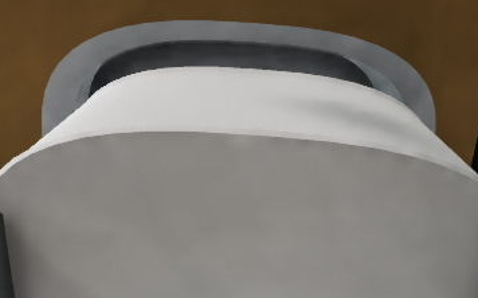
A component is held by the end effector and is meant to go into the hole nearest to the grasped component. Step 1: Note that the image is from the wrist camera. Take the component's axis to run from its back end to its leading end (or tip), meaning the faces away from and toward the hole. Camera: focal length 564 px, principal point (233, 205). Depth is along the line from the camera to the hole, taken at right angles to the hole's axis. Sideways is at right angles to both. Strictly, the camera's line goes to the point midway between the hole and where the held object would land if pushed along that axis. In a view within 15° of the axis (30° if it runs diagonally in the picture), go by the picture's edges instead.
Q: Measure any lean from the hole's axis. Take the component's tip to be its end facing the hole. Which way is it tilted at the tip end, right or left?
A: right
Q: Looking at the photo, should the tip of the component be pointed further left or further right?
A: It should be pointed further left.
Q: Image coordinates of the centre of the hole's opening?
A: (243, 145)
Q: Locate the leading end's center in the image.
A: (250, 169)
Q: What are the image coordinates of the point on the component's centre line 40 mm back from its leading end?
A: (249, 268)
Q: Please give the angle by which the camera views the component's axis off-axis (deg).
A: 19°
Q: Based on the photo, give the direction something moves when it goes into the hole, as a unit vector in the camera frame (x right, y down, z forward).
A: [-0.08, -0.34, 0.94]
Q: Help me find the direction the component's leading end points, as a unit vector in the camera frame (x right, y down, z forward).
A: [0.03, -0.39, 0.92]
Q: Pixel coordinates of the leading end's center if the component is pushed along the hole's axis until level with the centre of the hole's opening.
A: (242, 148)
